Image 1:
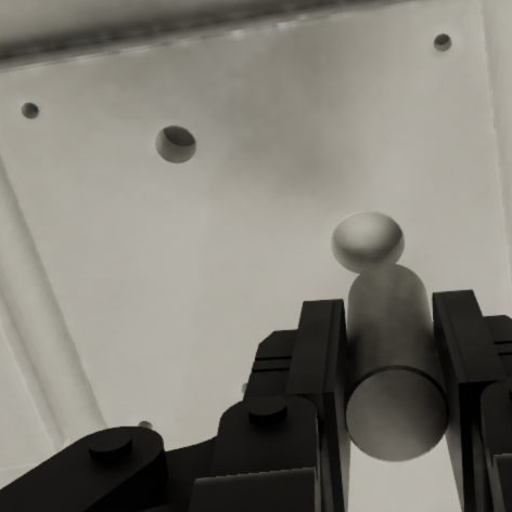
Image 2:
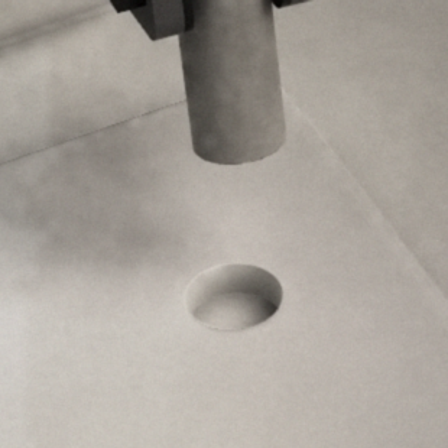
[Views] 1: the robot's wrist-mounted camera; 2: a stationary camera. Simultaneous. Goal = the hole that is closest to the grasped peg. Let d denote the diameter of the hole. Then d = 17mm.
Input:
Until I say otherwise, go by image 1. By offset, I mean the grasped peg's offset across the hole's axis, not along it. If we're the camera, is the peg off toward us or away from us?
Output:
toward us
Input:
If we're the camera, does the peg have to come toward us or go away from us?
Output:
away from us
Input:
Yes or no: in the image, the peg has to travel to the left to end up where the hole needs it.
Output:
Yes
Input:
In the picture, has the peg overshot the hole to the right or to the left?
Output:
It has overshot to the right.
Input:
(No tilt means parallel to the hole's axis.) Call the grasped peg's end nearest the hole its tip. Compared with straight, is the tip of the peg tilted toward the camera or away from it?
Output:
The tip is tilted 13° away from the camera.
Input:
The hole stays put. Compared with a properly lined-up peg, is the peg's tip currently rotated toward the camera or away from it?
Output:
The tip is rotated 13° away from the camera.
